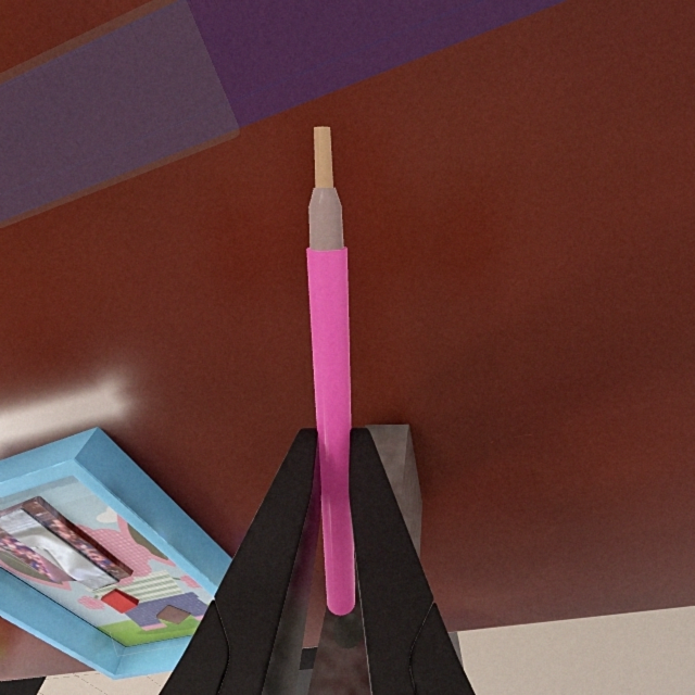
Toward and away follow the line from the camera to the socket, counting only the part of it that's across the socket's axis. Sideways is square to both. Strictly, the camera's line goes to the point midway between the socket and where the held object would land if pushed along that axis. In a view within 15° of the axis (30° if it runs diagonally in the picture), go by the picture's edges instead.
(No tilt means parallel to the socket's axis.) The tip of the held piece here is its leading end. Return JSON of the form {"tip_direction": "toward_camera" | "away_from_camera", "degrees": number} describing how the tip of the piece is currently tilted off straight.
{"tip_direction": "toward_camera", "degrees": 6}
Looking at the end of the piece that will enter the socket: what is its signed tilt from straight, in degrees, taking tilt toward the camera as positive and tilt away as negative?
6°
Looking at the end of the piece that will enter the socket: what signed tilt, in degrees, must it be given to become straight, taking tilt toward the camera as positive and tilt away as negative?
-6°
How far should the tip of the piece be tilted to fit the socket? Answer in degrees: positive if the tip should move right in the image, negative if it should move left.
+14°
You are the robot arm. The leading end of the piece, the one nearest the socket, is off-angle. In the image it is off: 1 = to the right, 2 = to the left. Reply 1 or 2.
2
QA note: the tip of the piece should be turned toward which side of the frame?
Right
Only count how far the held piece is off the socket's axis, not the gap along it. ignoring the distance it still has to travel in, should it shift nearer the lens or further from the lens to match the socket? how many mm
nearer the lens, 2 mm
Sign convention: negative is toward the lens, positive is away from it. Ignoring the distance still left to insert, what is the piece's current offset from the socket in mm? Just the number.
2
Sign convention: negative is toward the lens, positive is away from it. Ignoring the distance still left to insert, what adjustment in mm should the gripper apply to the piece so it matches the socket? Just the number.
-2
